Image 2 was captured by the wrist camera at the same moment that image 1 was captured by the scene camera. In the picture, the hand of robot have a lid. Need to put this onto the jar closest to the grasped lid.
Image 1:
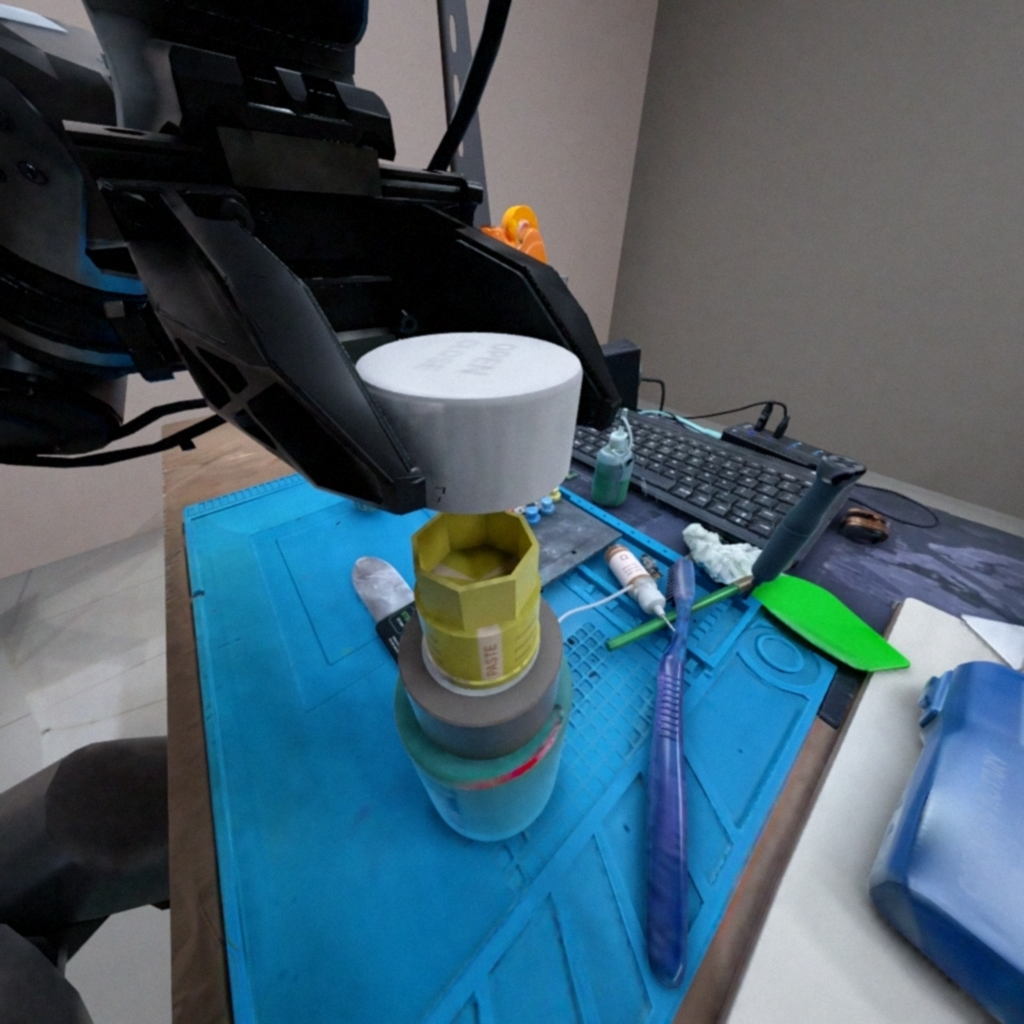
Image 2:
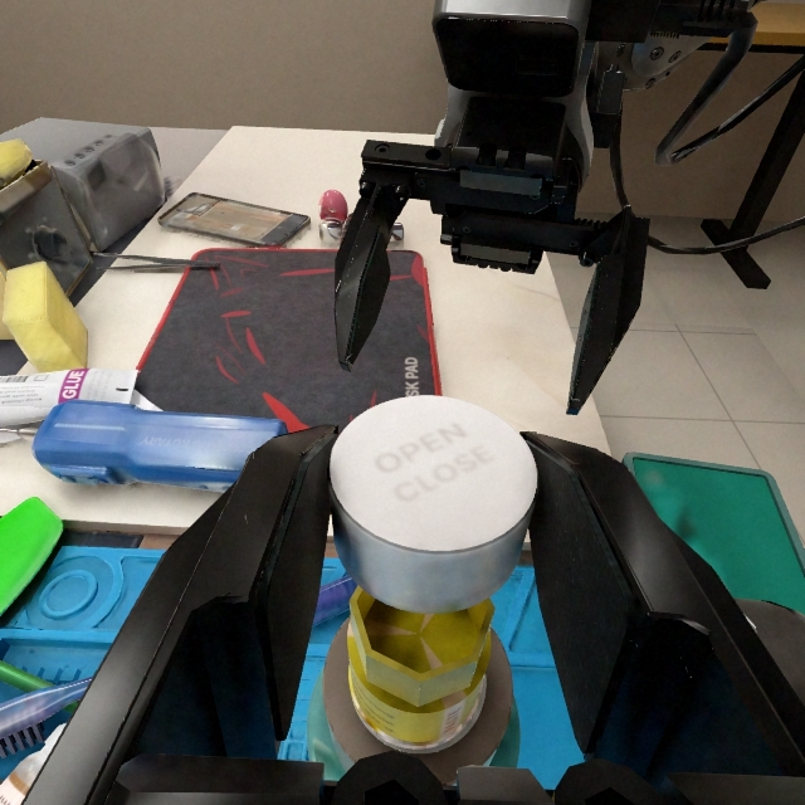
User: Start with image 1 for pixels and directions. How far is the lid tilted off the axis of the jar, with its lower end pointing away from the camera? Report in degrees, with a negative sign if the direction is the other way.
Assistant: 1.9
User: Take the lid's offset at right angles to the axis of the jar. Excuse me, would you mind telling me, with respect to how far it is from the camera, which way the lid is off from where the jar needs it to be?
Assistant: Too near the camera
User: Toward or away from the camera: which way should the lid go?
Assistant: Away from the camera
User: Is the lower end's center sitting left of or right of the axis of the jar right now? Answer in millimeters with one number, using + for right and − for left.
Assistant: 2
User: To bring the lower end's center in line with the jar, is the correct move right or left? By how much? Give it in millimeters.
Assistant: 2 mm left
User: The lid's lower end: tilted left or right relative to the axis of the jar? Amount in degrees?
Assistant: 1.0° left
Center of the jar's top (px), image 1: (474, 540)
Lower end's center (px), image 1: (476, 455)
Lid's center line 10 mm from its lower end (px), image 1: (473, 403)
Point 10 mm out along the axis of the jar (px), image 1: (470, 505)
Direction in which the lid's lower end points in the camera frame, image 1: [-0.02, 0.78, 0.63]
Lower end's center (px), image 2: (427, 524)
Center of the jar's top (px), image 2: (421, 604)
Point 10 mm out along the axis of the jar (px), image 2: (424, 580)
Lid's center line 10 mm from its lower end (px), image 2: (430, 489)
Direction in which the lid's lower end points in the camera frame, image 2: [-0.02, 0.75, 0.66]
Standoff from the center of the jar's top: 24 mm
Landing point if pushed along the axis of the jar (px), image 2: (421, 587)
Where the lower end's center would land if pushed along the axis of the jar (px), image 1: (483, 548)
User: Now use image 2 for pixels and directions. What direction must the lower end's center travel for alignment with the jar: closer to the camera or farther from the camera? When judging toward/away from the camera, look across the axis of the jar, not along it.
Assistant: Closer
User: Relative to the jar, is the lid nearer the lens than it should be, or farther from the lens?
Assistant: Farther
